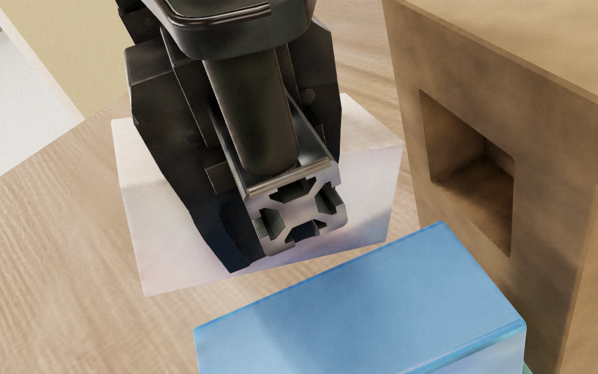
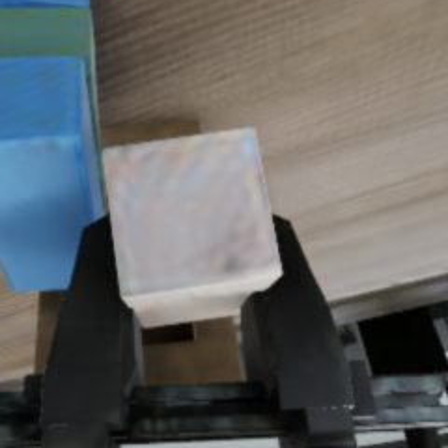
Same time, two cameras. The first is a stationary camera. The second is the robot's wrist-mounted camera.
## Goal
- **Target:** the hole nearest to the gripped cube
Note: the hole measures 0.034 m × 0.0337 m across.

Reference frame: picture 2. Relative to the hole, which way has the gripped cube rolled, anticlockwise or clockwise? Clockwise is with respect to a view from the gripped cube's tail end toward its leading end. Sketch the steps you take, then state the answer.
Across its leading end, its midline runs from x=136, y=280 to x=231, y=266
Matched to the hole, that would run from x=136, y=278 to x=232, y=268
So it's rolled about 2° anticlockwise
=> Anticlockwise
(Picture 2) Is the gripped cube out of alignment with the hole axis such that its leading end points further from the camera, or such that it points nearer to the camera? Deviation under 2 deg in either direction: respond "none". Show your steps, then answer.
Leading end at x=184, y=273
50 mm back along its center line: x=181, y=226
If it were straight, that would be at x=176, y=151
The difference has a component of 64.3 px nearer to the camera
At about 3.6 px/mm, that's 64.3 / 3.6 = 17.9 mm
Its tail end leans asin(17.9 / 50) = 21° that way, so its leading end points further from the camera
=> Further
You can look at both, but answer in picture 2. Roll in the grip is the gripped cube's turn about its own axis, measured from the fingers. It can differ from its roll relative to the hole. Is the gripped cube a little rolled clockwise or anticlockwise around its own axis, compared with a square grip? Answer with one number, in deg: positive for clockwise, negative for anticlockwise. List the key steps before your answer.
Across its leading end, its midline runs from x=136, y=280 to x=231, y=266
Square in the fingers, that would run from x=135, y=275 to x=232, y=271
So it's rolled about 6° anticlockwise
=> -6
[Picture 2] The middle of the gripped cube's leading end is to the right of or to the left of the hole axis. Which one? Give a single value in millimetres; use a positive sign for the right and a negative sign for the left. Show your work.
Leading end at x=184, y=273, hole at x=141, y=300
Gap along the axis ≈ 19.1 mm
Pushed straight in, it lands at x=186, y=303
Its miss has a component of 43.7 px to the right
Scale that way ≈ 2.96 px/mm
Offset = 43.7 / 2.96 = 14.8 mm
=> 14.8
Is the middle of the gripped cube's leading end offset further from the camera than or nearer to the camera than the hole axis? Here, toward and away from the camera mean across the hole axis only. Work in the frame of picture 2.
Nearer
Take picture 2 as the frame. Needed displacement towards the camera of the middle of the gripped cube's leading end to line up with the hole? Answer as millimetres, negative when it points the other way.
-3.8
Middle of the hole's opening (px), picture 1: x=463, y=172
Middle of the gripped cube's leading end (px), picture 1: x=365, y=165
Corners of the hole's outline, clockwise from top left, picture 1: x=418, y=87, x=514, y=158, x=510, y=259, x=430, y=181
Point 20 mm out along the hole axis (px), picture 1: x=393, y=209
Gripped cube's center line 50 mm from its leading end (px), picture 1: x=172, y=201
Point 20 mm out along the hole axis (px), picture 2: x=134, y=268
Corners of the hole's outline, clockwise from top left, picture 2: x=91, y=264, x=186, y=254, x=196, y=340, x=91, y=351
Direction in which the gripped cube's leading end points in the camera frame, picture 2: [0.02, 0.19, 0.98]
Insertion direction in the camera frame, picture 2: [0.04, 0.53, 0.85]
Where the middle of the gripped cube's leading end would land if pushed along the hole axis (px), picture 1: x=428, y=133
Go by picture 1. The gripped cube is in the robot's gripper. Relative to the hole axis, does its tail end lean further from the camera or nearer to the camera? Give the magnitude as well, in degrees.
Nearer, 16 deg
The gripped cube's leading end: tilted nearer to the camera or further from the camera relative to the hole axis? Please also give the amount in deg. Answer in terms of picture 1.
Further, 16 deg
